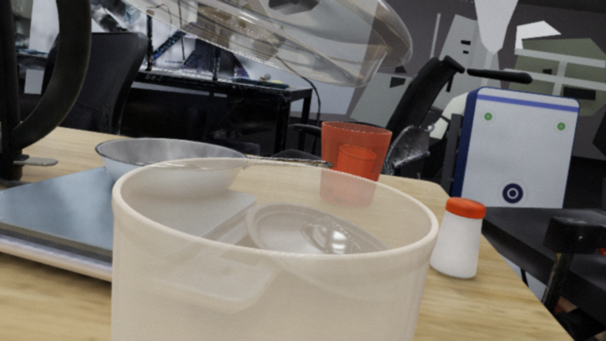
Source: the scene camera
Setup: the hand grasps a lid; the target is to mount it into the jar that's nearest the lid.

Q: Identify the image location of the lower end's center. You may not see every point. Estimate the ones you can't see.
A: (233, 39)
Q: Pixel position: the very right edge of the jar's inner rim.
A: (423, 206)
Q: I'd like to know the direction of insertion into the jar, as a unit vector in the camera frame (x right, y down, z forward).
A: [-0.13, 0.97, 0.21]
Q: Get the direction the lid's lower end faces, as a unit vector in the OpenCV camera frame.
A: [-0.34, 0.93, 0.10]
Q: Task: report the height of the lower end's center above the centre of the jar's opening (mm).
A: 40.1
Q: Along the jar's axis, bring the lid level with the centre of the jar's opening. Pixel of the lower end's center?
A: (220, 182)
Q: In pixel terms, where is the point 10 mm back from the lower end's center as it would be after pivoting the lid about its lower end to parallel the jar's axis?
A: (237, 0)
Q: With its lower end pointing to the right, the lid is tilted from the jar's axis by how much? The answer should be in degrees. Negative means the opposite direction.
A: -13.3
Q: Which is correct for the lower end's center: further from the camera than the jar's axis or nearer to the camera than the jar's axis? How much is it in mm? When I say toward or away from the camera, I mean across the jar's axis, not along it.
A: 4.0 mm further
